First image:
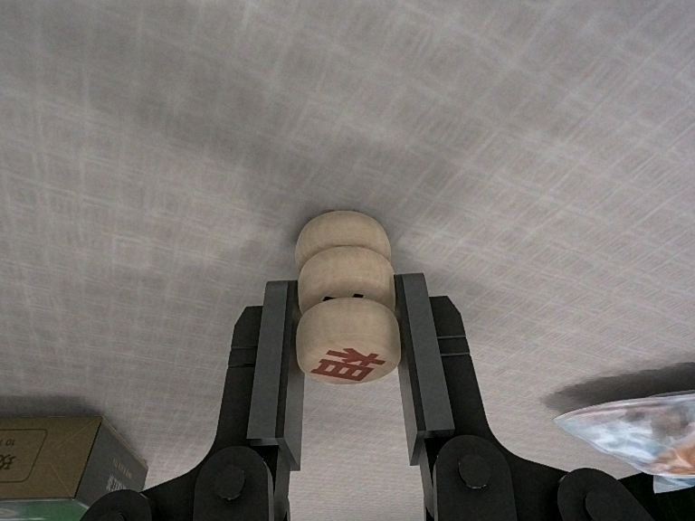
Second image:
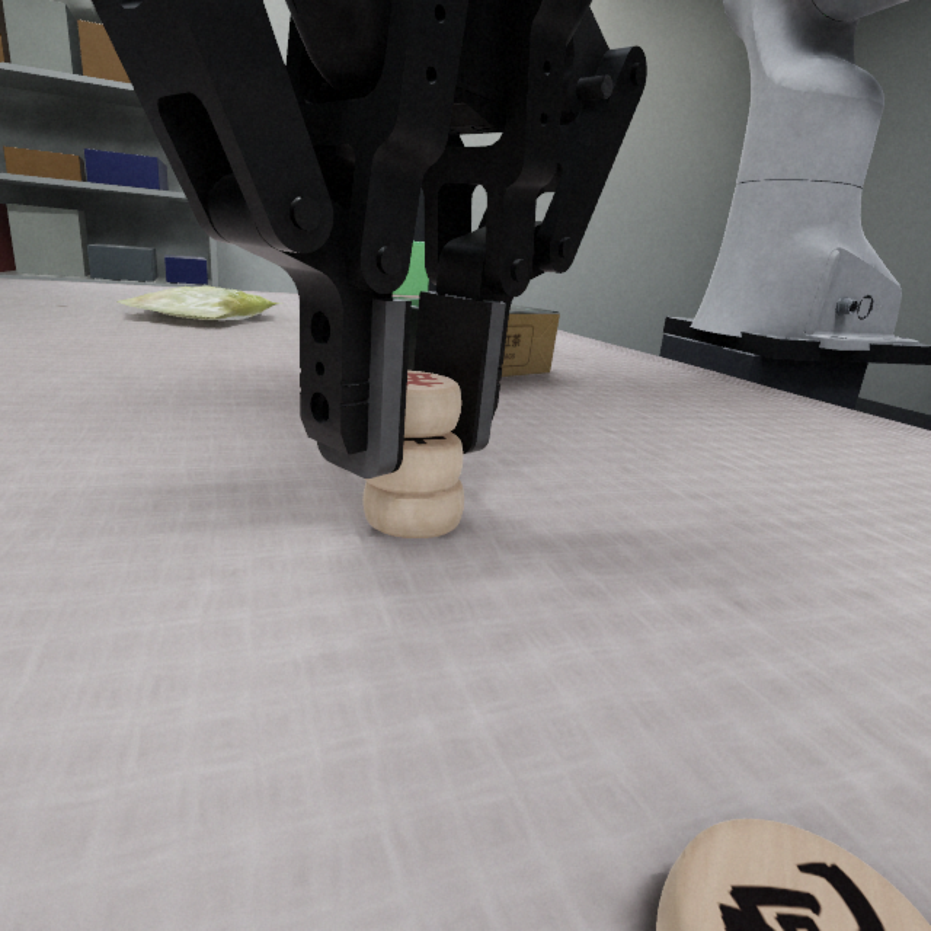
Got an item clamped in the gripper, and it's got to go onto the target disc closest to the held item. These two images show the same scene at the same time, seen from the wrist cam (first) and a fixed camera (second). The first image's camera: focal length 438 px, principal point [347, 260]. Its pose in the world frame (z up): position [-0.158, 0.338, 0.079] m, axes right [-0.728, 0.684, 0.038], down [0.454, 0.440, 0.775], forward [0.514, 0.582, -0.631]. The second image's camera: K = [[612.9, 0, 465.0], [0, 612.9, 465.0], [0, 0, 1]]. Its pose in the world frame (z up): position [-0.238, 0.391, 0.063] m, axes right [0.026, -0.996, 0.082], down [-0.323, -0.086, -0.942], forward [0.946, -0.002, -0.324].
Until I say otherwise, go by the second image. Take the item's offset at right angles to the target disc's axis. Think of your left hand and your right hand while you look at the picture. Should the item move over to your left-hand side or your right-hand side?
It should move over to the right-hand side.
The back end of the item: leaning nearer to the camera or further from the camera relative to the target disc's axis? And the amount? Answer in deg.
Nearer, 1 degree
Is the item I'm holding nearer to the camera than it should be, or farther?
It's farther than it should be.
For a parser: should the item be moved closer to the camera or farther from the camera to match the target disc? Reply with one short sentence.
It should be moved closer to the camera.
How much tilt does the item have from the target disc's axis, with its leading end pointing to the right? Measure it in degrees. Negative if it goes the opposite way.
-1
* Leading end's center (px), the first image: [347, 323]
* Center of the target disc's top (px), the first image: [348, 310]
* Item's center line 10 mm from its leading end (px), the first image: [349, 361]
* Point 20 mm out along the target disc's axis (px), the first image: [352, 391]
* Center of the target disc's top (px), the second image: [412, 435]
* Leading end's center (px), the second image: [407, 424]
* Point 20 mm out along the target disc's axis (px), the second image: [417, 350]
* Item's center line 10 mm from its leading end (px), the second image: [410, 382]
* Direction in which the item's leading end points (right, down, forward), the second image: [-0.09, 0.94, 0.34]
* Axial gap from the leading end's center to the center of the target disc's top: 0.002 m
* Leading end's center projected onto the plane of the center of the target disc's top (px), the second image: [407, 432]
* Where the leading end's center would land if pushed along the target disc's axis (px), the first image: [347, 315]
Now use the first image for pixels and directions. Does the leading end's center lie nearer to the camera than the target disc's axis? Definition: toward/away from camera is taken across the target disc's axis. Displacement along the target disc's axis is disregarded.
No
